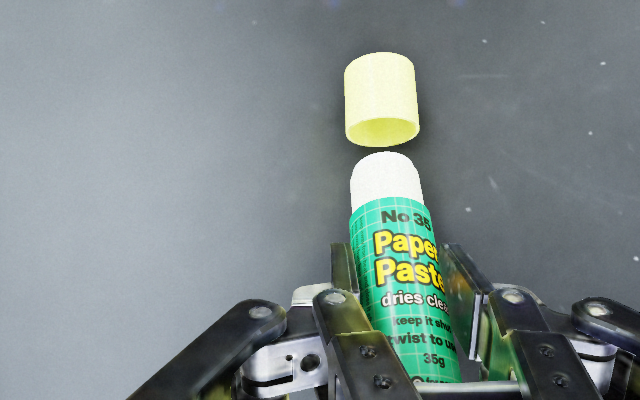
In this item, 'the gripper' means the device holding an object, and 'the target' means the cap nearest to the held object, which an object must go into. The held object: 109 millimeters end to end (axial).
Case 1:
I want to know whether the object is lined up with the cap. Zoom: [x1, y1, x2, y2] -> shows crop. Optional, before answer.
[220, 10, 610, 400]
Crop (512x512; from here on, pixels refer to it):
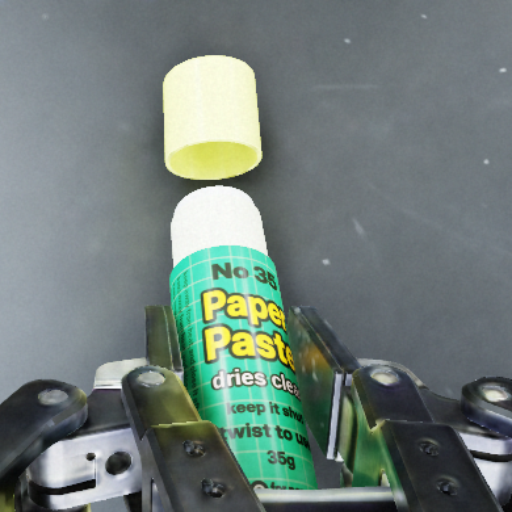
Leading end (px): (214, 213)
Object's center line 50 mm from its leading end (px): (232, 357)

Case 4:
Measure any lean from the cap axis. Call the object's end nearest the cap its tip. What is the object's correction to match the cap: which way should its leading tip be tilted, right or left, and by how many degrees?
Right, 3.0 degrees

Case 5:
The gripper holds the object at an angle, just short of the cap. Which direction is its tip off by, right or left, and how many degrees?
Left, 3.0 degrees
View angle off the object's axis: 48.7 deg
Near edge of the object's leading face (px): (211, 185)
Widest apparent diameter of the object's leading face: 81 px
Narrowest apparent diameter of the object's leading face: 53 px

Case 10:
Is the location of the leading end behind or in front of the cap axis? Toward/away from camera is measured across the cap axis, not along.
In front
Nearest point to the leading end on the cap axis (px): (216, 215)
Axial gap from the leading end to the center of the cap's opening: 18 mm

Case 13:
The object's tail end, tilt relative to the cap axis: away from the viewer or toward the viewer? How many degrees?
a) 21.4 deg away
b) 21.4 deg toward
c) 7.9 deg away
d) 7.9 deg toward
b

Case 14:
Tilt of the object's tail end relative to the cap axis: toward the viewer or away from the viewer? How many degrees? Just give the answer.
Toward, 21.4 deg
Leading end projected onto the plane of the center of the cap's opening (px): (211, 158)
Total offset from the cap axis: 2 mm
